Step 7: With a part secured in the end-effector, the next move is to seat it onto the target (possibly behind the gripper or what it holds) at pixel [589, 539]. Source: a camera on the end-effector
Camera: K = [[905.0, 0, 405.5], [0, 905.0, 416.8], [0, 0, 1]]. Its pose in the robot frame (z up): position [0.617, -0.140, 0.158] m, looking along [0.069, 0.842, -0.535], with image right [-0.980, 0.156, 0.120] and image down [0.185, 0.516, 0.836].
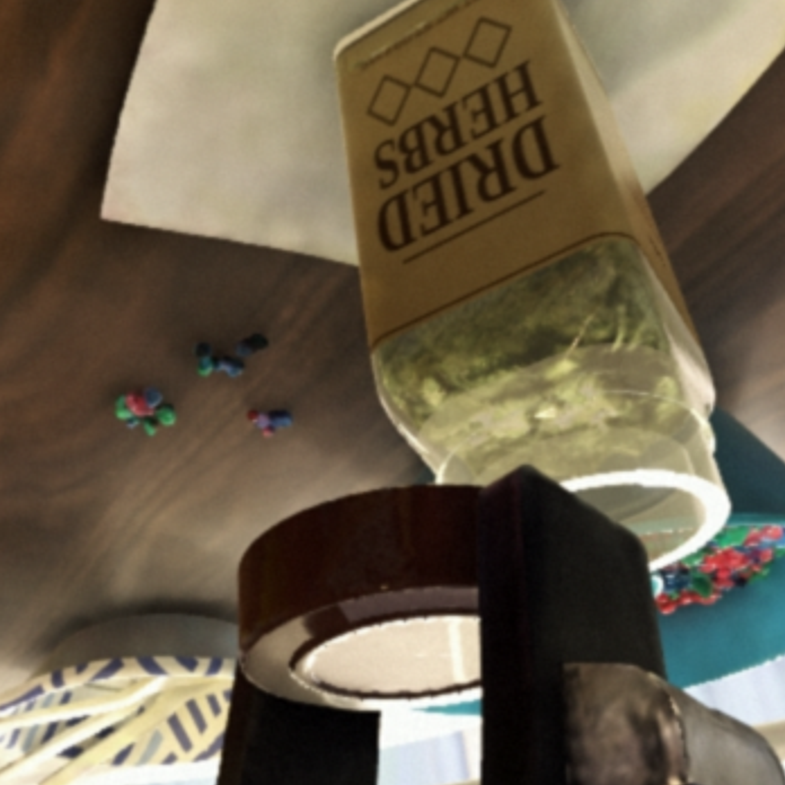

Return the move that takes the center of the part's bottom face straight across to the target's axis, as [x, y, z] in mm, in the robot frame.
[-24.2, 6.0, 0.0]

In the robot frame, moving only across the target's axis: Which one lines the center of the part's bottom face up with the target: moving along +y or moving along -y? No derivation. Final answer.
+y

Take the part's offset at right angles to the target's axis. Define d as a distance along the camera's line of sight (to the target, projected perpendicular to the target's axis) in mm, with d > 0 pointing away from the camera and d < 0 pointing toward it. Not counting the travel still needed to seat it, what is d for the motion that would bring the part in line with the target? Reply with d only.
6

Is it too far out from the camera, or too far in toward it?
Too far in toward the camera, 6 mm.

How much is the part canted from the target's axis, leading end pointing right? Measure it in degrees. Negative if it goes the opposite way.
+1

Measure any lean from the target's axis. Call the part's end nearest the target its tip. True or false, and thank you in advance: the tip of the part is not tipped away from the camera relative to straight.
False

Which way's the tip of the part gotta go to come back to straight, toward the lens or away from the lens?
Toward

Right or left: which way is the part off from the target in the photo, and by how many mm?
Left, 24 mm

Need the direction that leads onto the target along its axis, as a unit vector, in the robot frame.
[0.00, 0.00, -1.00]

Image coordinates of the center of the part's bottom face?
(411, 567)

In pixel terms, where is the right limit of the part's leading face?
(580, 540)

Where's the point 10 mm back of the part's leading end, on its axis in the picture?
(418, 640)

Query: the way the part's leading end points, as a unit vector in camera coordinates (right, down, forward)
[-0.09, -0.82, 0.56]

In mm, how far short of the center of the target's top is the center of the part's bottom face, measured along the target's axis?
2 mm

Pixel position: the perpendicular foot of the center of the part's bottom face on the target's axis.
(592, 552)

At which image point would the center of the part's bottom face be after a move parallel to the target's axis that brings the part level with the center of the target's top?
(409, 553)
